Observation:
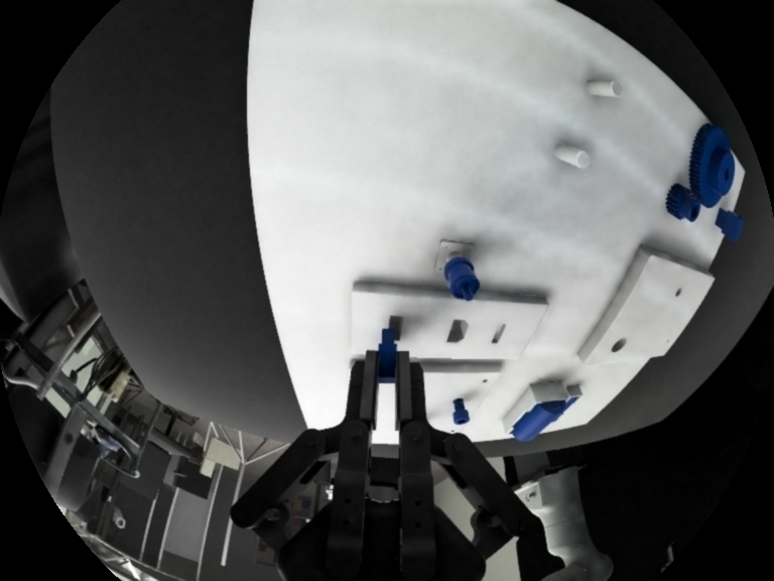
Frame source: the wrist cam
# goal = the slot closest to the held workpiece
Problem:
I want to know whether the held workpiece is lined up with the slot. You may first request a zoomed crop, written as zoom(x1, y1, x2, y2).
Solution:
zoom(330, 280, 440, 390)
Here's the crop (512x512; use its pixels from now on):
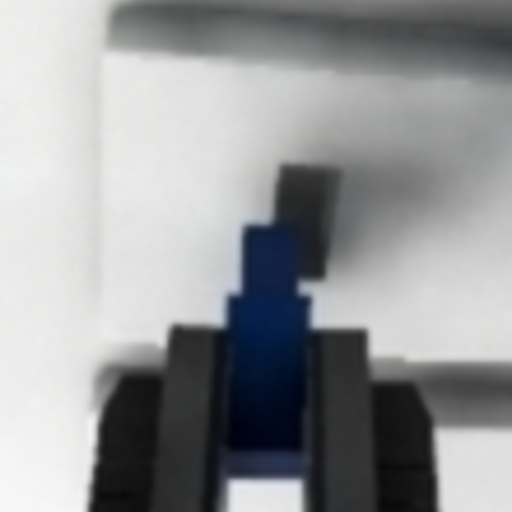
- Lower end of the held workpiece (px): (271, 262)
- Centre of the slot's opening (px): (302, 225)
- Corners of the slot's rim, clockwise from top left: (279, 164), (343, 168), (324, 281), (265, 277)
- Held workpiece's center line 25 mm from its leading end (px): (266, 457)
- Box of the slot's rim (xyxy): [265, 164, 343, 281]
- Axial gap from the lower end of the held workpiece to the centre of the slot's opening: 3.9 mm
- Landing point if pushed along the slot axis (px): (271, 239)

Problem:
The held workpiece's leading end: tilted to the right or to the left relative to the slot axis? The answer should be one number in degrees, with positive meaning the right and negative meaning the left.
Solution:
1

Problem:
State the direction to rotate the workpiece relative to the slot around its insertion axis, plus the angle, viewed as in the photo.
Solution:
clockwise, 5°

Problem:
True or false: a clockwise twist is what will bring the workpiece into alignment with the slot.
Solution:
True

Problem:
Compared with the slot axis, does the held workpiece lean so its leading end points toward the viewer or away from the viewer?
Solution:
Toward

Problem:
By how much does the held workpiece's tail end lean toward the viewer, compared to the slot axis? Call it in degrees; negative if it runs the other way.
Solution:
-15
